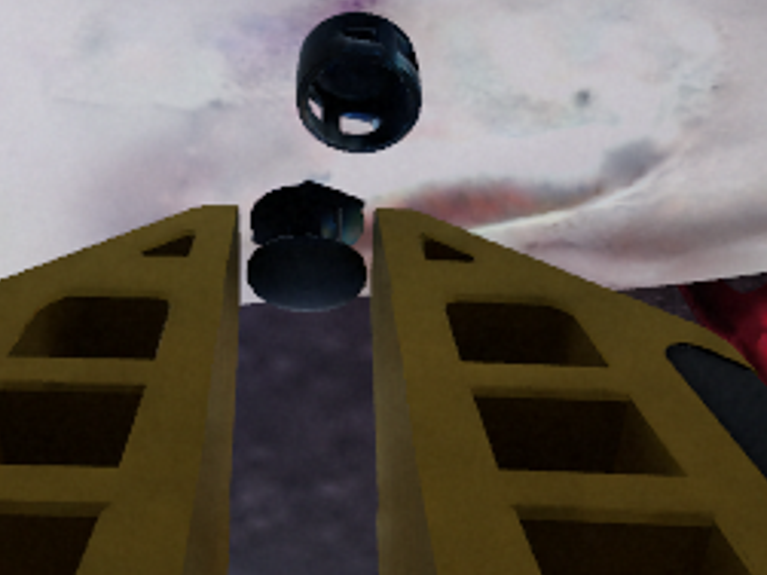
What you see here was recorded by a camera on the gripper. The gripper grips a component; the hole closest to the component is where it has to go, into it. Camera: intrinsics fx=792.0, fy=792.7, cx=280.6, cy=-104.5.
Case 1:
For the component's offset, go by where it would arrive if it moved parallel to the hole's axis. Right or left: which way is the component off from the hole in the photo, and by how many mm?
Left, 6.2 mm
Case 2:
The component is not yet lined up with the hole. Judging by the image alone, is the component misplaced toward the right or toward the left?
Toward the left
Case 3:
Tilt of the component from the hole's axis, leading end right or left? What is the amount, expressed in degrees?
2 deg left
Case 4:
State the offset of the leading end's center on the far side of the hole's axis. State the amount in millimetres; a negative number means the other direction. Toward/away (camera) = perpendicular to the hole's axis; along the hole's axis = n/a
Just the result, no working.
4.9
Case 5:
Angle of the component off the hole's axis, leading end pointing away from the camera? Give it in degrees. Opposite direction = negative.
-12
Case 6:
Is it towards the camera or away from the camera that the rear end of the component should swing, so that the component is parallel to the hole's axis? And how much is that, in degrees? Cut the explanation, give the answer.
12 deg towards
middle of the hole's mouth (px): (358, 106)
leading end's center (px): (306, 217)
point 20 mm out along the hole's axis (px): (363, 227)
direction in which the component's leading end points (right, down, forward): [0.03, -0.58, 0.81]
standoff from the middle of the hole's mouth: 14.0 mm
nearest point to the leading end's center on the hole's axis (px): (361, 185)
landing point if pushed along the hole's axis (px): (310, 135)
